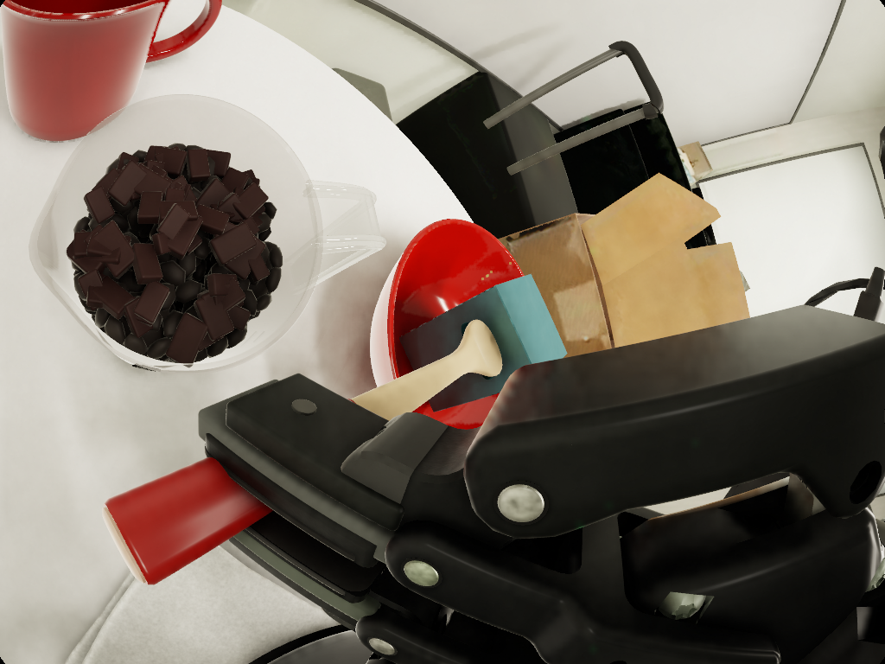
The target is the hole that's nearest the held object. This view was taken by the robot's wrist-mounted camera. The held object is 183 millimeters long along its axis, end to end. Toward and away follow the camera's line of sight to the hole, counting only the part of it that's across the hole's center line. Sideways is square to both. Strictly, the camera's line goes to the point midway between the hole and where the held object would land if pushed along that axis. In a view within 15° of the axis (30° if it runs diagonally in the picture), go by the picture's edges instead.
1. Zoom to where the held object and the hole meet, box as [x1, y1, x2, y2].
[340, 220, 570, 450]
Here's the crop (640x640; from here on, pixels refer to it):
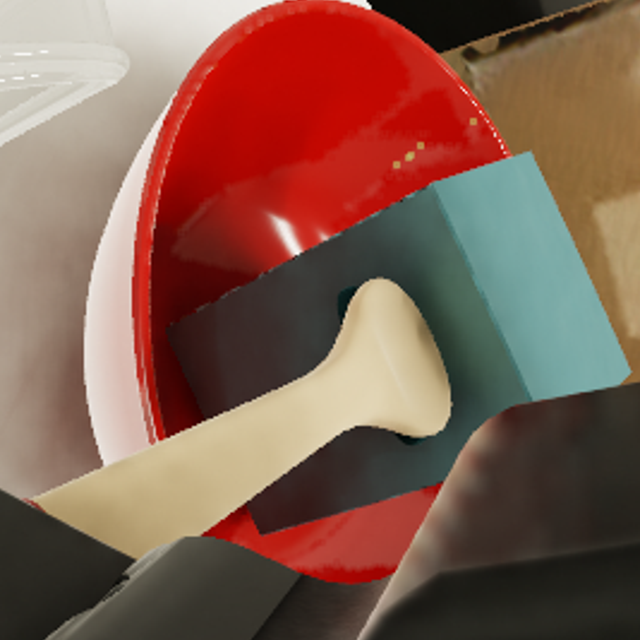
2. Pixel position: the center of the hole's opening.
(382, 366)
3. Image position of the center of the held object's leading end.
(427, 342)
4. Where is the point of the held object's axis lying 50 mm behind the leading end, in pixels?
(328, 401)
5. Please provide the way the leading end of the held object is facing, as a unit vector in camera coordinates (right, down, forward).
[0.42, -0.15, 0.90]
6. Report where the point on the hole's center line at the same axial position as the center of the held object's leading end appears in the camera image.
(381, 367)
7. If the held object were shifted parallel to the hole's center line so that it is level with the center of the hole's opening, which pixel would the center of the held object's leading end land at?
(428, 341)
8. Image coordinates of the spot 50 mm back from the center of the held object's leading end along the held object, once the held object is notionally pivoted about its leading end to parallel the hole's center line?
(269, 432)
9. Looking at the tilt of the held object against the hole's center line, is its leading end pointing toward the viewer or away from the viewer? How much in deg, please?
Away, 14°
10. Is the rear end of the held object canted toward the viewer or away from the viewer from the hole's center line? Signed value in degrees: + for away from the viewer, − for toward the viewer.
-14
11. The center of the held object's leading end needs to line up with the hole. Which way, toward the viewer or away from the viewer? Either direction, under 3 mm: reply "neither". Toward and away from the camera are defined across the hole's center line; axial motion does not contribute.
Away
